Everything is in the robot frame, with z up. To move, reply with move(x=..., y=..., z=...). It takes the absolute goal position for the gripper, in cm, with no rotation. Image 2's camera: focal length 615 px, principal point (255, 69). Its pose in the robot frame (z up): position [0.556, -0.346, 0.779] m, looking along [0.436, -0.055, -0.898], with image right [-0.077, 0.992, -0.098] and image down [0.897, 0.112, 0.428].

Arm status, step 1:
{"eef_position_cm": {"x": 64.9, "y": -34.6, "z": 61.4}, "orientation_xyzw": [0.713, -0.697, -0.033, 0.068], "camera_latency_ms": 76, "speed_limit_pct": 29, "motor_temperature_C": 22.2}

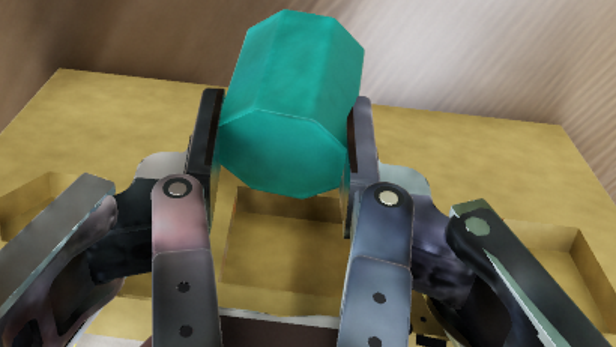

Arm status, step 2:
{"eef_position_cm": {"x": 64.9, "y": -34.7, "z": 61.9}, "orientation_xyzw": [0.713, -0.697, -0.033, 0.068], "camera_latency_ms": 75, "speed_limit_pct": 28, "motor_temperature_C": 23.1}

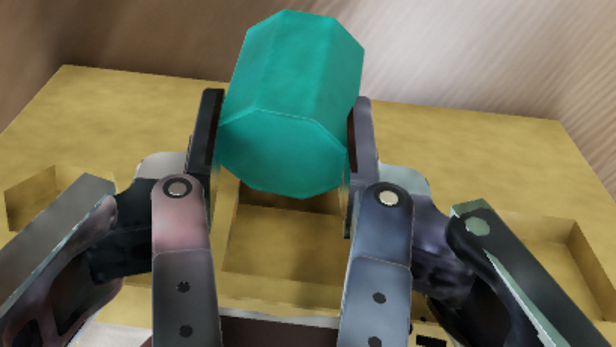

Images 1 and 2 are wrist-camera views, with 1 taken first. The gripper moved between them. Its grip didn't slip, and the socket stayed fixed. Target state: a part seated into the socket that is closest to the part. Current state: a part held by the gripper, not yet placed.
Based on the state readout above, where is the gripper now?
{"x": 64.9, "y": -34.7, "z": 61.9}
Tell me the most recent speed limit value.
28%
